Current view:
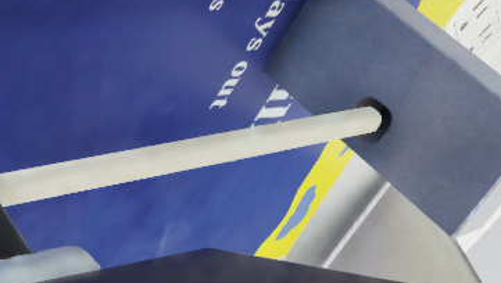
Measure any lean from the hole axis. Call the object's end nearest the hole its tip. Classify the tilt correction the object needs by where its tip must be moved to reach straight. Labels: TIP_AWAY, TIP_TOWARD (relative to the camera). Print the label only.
TIP_AWAY
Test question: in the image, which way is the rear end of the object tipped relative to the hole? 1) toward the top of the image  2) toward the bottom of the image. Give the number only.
2
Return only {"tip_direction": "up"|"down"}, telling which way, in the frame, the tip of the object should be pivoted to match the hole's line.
{"tip_direction": "down"}
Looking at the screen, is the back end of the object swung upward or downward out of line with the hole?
downward
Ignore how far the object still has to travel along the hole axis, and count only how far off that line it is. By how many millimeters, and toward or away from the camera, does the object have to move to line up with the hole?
4 mm away from the camera.
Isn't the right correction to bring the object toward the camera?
No
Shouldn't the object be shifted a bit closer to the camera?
No
